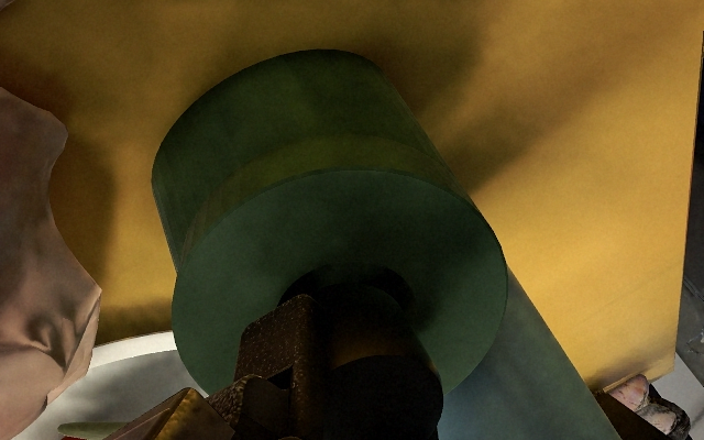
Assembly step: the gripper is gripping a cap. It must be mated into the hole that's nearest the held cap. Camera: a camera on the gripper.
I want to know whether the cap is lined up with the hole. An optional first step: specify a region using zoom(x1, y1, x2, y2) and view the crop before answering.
zoom(170, 160, 450, 440)
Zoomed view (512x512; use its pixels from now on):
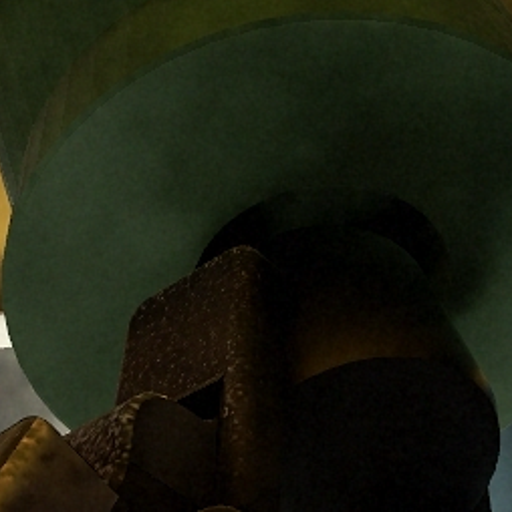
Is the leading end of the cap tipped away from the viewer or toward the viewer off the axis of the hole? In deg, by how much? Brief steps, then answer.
If it were straight, the cap would be seen about 43° from end-on
It's seen about 40° from end-on
Its back end leans 43 - 40 = 3° toward the viewer, so its leading end points away from the viewer
Answer: Away, 3°
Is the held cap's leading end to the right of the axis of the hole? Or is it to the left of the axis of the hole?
Left
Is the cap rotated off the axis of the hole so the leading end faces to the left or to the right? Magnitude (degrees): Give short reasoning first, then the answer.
Leading end at (309, 335)
20 mm back along its center line: (348, 431)
If it were straight, that would be at (330, 443)
The difference has a component of 20.4 px to the right
At about 7.92 px/mm, that's 20.4 / 7.92 = 2.6 mm
Its back end leans asin(2.6 / 20) = 7° that way, so its leading end points to the left
Answer: Left, 7°
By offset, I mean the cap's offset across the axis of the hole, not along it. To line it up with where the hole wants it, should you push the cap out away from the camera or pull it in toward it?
Pull in
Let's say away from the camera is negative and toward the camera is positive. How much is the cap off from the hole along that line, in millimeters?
-3.9 mm
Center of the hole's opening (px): (322, 294)
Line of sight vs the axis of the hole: 41°
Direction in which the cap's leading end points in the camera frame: [-0.26, -0.41, 0.87]
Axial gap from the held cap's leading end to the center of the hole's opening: 3.8 mm
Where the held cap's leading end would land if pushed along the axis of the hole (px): (306, 318)
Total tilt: 8°
